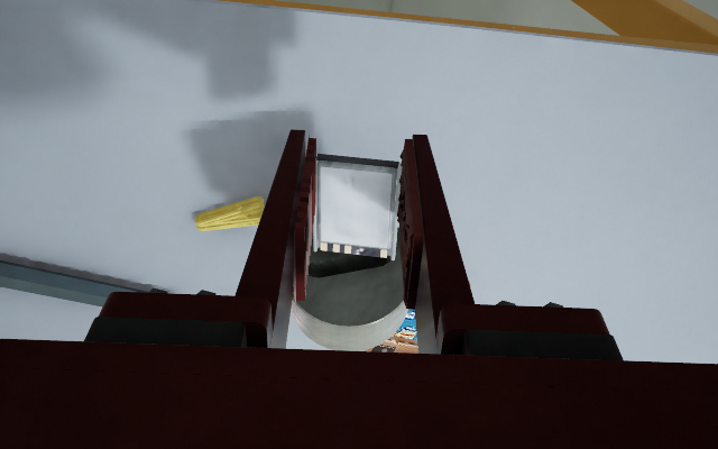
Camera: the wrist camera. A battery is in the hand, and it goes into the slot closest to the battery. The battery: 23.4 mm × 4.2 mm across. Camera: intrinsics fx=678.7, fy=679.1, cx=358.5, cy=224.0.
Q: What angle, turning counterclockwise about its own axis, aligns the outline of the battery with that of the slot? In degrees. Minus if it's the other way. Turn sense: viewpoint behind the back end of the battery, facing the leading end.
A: 21
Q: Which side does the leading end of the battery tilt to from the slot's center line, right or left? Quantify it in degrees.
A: left, 1 deg
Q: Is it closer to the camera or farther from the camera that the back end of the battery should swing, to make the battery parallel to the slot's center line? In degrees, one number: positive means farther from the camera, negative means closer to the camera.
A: -26
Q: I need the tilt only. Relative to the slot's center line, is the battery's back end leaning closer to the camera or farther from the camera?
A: farther
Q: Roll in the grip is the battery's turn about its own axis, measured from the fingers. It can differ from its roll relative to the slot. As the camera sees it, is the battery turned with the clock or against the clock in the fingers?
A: with
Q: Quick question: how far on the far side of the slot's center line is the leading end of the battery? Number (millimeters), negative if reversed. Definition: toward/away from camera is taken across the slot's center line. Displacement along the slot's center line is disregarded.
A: 0
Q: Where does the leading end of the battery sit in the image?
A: [354, 253]
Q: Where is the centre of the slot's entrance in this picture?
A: [349, 263]
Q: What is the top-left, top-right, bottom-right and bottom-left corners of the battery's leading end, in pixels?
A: [315, 245], [395, 254], [394, 261], [313, 252]
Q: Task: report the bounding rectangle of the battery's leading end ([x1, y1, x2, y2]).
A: [313, 245, 395, 261]
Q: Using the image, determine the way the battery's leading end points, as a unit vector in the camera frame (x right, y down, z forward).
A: [-0.03, 0.81, 0.59]
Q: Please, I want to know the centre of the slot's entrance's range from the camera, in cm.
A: 20.2 cm
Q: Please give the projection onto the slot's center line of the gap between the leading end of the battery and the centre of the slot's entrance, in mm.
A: 8 mm
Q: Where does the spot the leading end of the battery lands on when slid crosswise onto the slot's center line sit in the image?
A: [349, 252]
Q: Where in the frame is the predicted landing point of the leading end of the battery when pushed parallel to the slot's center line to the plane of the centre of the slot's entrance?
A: [354, 264]
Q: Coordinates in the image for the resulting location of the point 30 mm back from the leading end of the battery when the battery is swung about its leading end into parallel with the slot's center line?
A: [355, 200]
